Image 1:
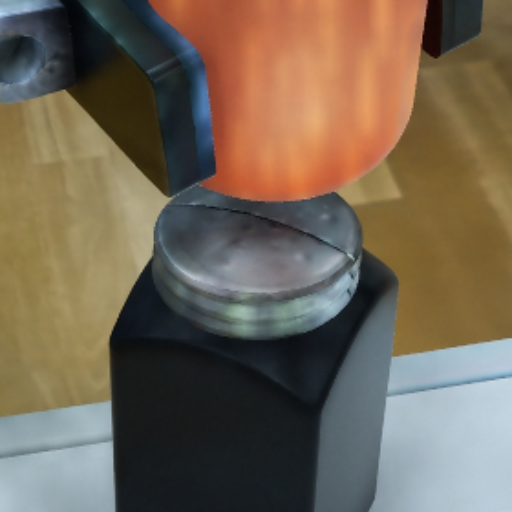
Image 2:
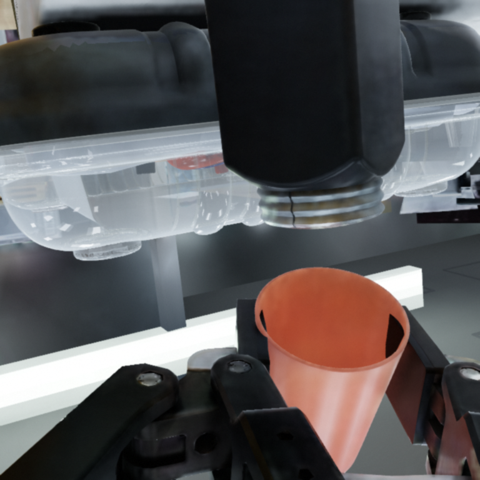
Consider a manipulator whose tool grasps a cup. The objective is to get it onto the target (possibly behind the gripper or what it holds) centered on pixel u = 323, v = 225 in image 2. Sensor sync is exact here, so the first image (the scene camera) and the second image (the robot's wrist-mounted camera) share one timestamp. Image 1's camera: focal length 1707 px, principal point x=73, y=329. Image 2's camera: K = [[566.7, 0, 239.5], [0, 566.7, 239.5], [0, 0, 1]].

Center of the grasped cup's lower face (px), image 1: x=265, y=77
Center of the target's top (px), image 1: x=253, y=210
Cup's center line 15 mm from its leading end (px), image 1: x=277, y=11
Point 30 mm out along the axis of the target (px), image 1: x=253, y=31
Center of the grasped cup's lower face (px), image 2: x=332, y=311
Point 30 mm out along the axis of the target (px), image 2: x=332, y=338
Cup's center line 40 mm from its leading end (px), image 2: x=313, y=413
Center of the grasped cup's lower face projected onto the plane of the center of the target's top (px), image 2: x=325, y=224
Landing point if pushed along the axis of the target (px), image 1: x=264, y=214
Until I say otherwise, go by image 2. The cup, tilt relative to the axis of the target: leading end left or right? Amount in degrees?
Right, 11°
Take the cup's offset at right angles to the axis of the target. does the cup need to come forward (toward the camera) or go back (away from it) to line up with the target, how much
forward, 2 mm
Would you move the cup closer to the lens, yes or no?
Yes
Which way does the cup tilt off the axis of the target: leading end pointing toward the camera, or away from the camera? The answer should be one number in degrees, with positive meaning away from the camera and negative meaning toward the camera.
-22
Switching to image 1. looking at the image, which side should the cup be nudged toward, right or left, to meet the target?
left
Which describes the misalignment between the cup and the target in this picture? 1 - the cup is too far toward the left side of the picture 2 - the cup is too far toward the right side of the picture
2
